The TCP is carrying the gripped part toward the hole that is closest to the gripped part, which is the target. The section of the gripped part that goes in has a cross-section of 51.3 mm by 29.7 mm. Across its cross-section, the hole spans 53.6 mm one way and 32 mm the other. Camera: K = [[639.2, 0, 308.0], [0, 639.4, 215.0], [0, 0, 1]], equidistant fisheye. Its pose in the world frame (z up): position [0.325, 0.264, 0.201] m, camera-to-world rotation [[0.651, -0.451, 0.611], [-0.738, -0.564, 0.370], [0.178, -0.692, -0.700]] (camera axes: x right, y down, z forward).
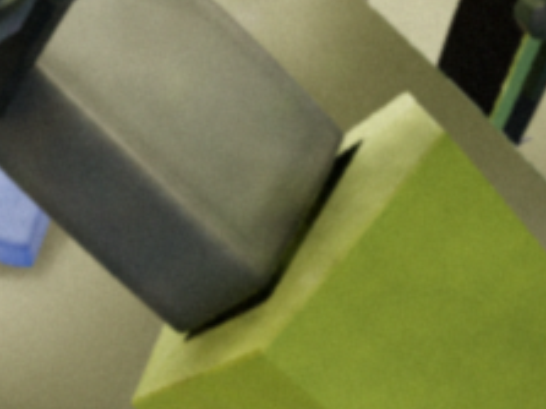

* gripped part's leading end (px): (271, 233)
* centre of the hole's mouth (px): (276, 236)
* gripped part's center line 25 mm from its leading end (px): (183, 149)
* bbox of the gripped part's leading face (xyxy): [181, 137, 352, 340]
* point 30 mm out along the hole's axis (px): (175, 136)
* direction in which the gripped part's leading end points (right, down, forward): [0.69, 0.68, 0.25]
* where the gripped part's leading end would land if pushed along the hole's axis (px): (277, 239)
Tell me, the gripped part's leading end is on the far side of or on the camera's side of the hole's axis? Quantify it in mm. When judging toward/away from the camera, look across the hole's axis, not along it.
Unclear from this view: probably between 5.0 mm to the camera's side and 6.0 mm to the far side. I'd look again from closer, or from another side.
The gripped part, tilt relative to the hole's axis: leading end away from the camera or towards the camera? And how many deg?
1° away
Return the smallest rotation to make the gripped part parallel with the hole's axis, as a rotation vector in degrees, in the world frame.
[0, 1, -1]
